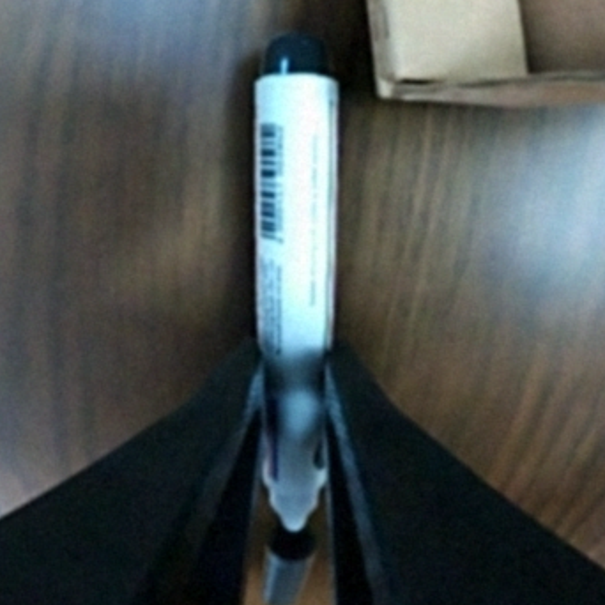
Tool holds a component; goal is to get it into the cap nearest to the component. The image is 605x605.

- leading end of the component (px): (293, 535)
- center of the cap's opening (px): (292, 542)
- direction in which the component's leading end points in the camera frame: [-0.01, 0.99, 0.16]
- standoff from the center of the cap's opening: 5.9 mm
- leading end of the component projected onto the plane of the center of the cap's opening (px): (291, 546)

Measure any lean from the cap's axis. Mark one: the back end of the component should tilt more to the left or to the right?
right

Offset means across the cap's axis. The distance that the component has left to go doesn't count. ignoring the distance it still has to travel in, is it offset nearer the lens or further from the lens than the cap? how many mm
nearer the lens, 1.6 mm

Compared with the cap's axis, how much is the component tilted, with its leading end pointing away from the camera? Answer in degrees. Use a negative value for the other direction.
0
